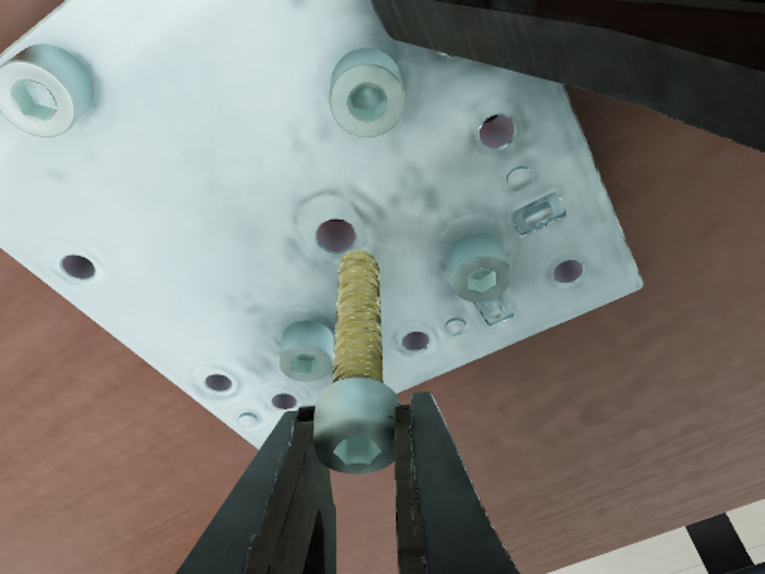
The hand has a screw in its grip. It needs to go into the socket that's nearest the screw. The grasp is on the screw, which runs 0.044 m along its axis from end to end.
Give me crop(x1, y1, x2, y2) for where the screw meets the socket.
crop(230, 140, 450, 360)
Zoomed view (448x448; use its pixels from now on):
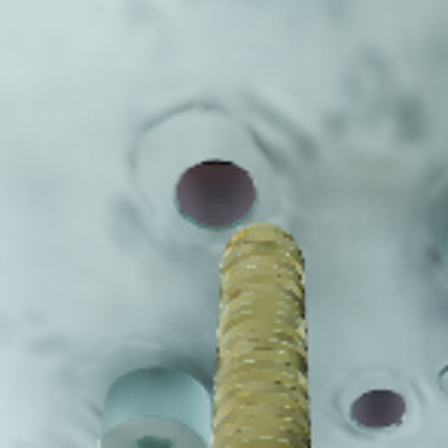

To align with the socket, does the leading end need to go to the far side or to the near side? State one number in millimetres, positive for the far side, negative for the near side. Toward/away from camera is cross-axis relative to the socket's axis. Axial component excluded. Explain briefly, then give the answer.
Leading end at [264, 246], socket at [216, 195]
Gap along the axis ≈ 9.5 mm
Pushed straight in, it lands at [263, 191]
Its miss has a component of 4.4 px to the near side
Scale that way ≈ 8.17 px/mm
Offset = 4.4 / 8.17 = 0.5 mm
Answer: 0.5

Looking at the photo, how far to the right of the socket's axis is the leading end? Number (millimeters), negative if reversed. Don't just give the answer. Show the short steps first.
Leading end at [264, 246], socket at [216, 195]
Gap along the axis ≈ 9.5 mm
Pushed straight in, it lands at [263, 191]
Its miss has a component of 47.4 px right
Scale that way ≈ 9.79 px/mm
Offset = 47.4 / 9.79 = 4.8 mm
Answer: 4.8
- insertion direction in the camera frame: [-0.04, -0.63, 0.78]
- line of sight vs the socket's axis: 34°
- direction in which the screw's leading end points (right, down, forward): [-0.03, -0.63, 0.78]
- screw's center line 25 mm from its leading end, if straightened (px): [267, 432]
